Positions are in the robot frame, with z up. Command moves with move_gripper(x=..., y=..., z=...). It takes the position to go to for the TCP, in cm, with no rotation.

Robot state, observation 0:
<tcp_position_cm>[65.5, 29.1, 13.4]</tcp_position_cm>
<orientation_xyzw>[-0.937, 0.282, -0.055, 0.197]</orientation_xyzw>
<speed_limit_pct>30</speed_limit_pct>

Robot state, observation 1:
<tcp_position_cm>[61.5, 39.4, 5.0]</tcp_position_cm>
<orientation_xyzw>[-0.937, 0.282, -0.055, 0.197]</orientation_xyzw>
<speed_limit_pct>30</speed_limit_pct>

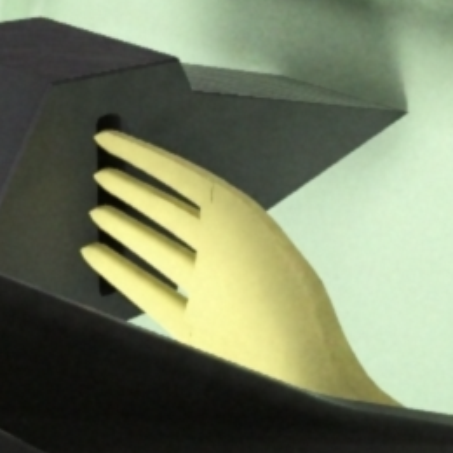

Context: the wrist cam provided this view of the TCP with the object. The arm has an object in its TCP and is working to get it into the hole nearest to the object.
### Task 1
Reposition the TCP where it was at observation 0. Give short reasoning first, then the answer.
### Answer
Now at [61.5, 39.4, 5.0]
Move by [4.0, -10.3, 8.4]
x: 61.5 + 4.0 = 65.5
y: 39.4 - 10.3 = 29.1
z: 5.0 + 8.4 = 13.4
So: move_gripper(x=65.5, y=29.1, z=13.4)
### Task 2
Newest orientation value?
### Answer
[-0.937, 0.282, -0.055, 0.197]
